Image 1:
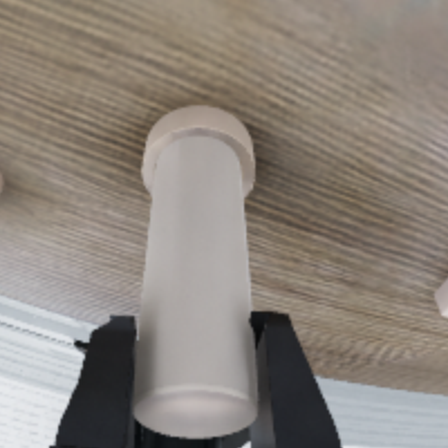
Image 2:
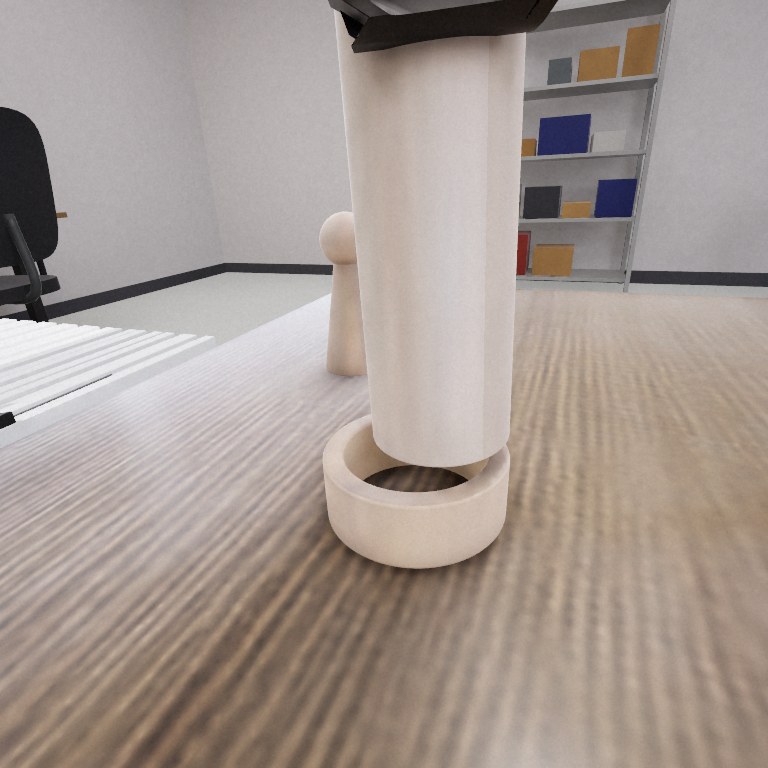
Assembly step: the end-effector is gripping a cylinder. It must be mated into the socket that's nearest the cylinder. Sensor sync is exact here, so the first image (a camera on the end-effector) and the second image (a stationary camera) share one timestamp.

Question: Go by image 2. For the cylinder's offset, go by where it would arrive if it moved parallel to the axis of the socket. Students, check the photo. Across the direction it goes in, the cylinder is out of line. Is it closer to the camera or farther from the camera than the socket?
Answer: Farther

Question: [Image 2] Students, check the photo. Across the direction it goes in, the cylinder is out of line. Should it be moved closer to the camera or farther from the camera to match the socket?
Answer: Closer

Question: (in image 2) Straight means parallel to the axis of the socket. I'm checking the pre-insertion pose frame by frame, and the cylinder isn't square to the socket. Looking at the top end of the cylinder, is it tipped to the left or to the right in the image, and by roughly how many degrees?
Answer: To the left, about 2.0°

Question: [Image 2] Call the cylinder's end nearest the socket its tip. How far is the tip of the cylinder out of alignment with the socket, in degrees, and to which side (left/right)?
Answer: 2.0 degrees, right

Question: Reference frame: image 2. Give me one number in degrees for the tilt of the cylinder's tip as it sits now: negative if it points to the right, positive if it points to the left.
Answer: -2.0°

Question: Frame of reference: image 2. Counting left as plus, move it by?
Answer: 5.5 mm
